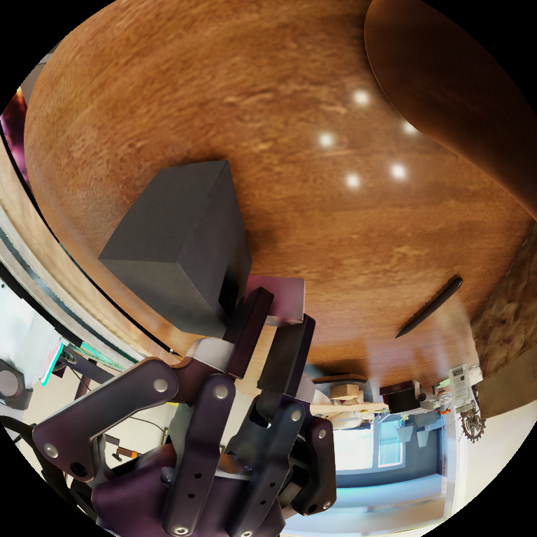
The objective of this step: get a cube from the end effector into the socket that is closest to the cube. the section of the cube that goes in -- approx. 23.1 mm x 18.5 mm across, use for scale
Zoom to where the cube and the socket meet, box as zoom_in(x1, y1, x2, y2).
zoom_in(180, 210, 330, 360)
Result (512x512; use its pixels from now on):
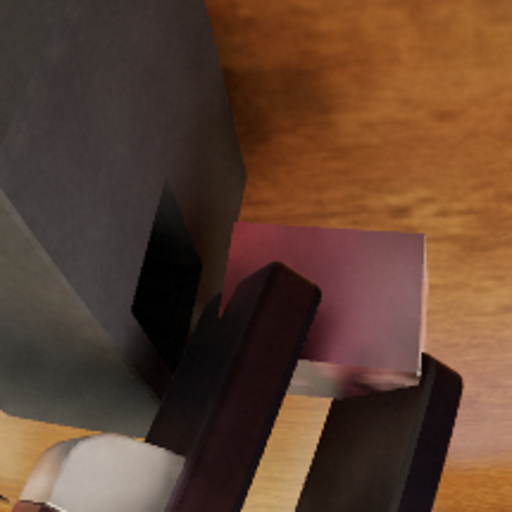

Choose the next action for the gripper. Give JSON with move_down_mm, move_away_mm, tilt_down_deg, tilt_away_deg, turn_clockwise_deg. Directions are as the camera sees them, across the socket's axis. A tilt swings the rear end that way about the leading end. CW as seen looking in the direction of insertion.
{"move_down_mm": -3.0, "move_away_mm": -7.8, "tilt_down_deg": 0, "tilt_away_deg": 1, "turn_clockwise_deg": 6}

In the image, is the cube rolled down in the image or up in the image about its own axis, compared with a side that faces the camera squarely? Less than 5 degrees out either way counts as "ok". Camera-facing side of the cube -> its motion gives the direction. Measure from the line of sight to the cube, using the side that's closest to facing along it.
Up

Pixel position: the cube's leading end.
(241, 312)

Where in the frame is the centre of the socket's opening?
(171, 285)

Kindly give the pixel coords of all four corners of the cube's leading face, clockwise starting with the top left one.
(234, 221), (262, 284), (247, 391), (213, 348)

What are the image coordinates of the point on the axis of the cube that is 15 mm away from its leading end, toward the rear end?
(344, 319)

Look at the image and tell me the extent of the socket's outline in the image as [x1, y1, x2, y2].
[130, 175, 202, 382]

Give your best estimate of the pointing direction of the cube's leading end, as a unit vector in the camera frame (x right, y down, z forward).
[-0.99, -0.04, 0.16]

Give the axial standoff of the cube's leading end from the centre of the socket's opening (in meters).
0.0083

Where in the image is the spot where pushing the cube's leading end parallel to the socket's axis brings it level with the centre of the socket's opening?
(186, 308)

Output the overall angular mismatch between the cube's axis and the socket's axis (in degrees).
1
